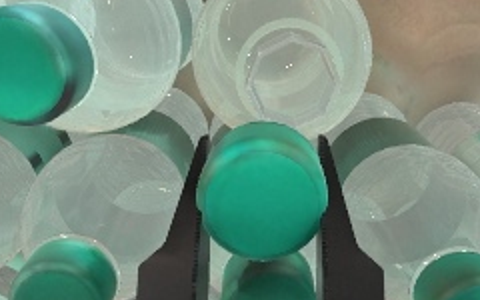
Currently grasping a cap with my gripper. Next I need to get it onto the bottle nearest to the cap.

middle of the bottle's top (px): [293, 86]
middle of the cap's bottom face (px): [263, 179]
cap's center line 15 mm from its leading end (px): [261, 201]
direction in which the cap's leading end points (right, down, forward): [0.04, -0.39, 0.92]

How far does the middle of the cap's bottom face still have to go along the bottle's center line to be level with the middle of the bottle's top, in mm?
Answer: Unclear from nearly end-on: about 5 to 20 mm. A look from the side would settle it.
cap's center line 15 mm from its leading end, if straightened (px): [265, 201]
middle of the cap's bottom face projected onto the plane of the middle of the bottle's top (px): [262, 163]

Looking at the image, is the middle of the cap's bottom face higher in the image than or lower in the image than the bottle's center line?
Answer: lower

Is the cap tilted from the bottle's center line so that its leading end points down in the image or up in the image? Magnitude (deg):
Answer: down, 0.2°

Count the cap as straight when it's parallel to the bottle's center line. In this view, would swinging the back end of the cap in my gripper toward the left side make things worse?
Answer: Yes
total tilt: 3.3°
